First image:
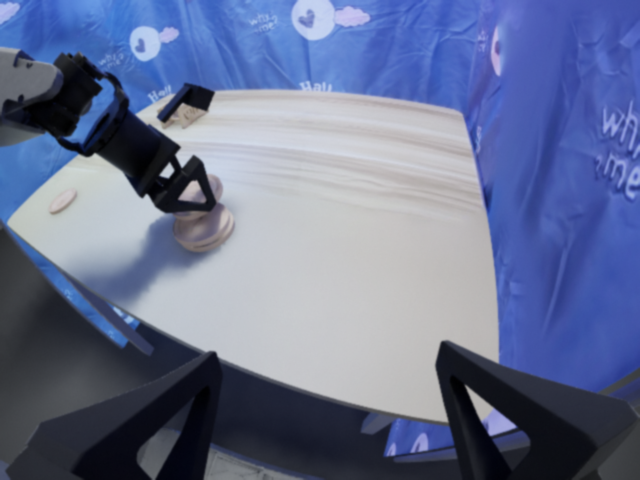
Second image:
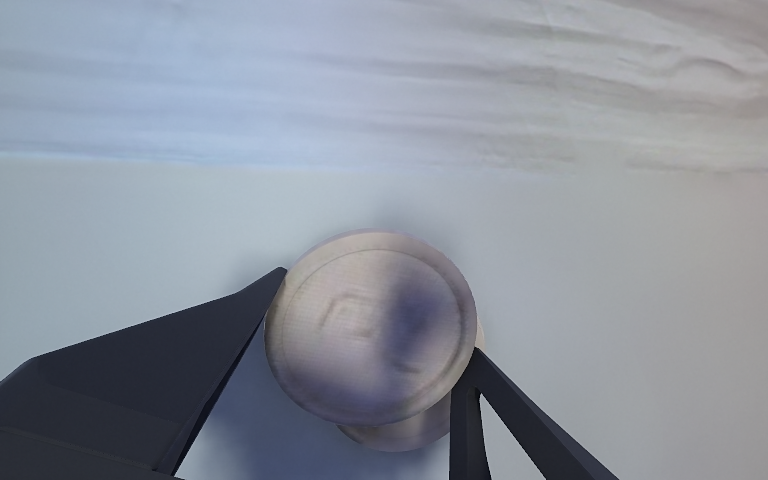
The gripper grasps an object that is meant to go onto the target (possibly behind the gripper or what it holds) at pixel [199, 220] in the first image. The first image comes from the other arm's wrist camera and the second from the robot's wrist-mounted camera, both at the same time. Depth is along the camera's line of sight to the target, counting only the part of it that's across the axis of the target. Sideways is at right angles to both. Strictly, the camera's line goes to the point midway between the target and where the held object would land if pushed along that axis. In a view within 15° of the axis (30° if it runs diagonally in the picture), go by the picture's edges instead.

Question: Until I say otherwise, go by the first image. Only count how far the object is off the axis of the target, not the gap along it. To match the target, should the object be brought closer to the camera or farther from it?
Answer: Closer

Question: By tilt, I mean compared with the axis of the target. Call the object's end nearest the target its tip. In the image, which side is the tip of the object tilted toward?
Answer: Right

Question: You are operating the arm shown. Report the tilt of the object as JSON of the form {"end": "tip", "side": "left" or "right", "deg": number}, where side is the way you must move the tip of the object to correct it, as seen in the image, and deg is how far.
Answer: {"end": "tip", "side": "left", "deg": 9}

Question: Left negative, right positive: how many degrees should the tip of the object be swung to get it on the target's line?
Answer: -9°

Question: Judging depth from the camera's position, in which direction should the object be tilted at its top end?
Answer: Away from the camera's position

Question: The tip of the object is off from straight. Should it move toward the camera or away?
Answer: toward

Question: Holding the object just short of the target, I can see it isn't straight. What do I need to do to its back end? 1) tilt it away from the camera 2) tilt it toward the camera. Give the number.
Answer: 1
